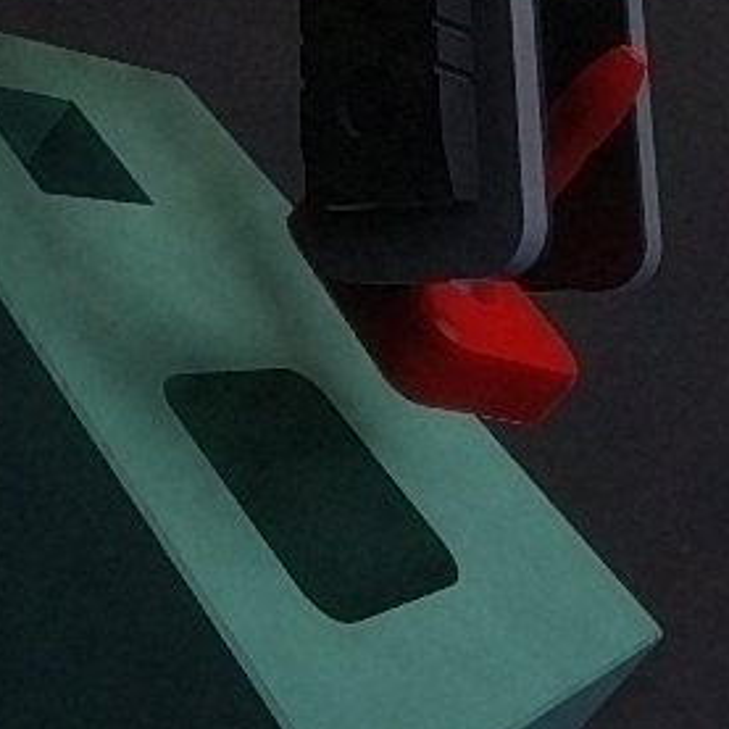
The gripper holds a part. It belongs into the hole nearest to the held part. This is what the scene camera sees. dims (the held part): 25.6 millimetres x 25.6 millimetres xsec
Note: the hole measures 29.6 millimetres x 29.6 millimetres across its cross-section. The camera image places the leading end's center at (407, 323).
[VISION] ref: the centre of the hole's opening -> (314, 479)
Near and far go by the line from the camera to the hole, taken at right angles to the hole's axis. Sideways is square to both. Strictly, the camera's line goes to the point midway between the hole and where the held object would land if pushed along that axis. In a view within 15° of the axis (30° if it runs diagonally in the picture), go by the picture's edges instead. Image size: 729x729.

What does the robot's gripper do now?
Roll the part 12° counterclockwise, as seen from its tail end. Shift the part 2.7 mm right and 1.5 mm to the near side. Then guide it straight in.

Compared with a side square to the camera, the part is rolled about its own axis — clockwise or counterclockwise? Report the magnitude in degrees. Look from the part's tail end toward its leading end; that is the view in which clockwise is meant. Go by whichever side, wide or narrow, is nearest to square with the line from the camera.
Clockwise, 32°

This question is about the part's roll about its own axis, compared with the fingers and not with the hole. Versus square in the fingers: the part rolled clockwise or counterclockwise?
Clockwise

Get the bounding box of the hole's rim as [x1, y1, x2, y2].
[147, 367, 472, 633]

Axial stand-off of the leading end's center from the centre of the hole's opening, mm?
18.5 mm

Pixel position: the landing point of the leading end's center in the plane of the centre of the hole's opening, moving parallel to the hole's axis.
(299, 455)
